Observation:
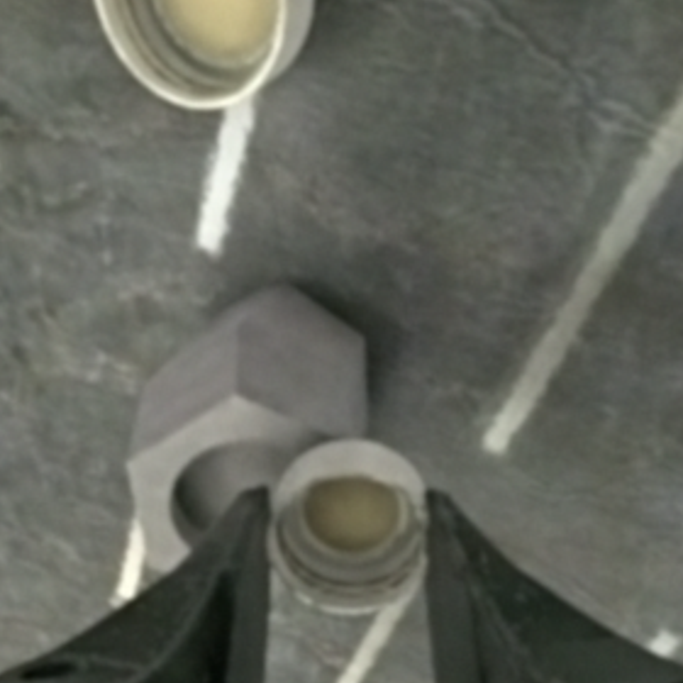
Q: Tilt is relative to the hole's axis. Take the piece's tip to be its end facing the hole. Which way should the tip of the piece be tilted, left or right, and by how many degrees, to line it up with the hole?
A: Left, 6 degrees

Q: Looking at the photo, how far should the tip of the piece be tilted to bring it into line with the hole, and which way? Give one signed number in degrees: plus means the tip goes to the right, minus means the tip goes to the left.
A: -6°

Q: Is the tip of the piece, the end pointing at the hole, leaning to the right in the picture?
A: Yes

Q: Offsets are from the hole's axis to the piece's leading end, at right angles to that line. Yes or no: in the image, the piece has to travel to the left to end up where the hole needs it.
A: Yes

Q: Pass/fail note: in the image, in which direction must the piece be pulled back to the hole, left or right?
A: Left

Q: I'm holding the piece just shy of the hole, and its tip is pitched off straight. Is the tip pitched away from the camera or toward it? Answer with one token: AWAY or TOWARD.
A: AWAY

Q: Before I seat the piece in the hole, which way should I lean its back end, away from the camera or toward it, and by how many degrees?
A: Away from the camera, by 5 degrees.

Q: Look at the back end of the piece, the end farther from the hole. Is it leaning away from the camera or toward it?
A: Toward it
